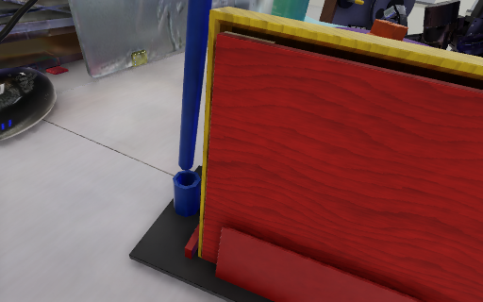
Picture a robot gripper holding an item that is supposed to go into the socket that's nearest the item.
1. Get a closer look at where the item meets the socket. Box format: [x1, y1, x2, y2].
[140, 110, 240, 210]
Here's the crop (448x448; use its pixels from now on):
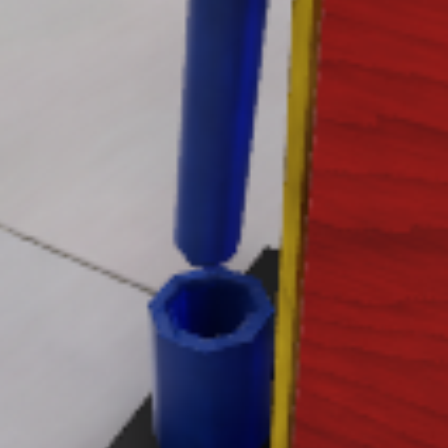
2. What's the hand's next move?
Swing the item's top 4° left and 4° to the far side, pivoting on its lower end. Move the item 0.7 mm right and 3.9 mm to the far side. Then slide it straight in.
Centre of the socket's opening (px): (211, 306)
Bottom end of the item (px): (206, 252)
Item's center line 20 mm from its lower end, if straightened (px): (205, 140)
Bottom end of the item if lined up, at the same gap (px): (211, 235)
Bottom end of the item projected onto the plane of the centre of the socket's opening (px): (207, 324)
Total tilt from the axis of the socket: 5°
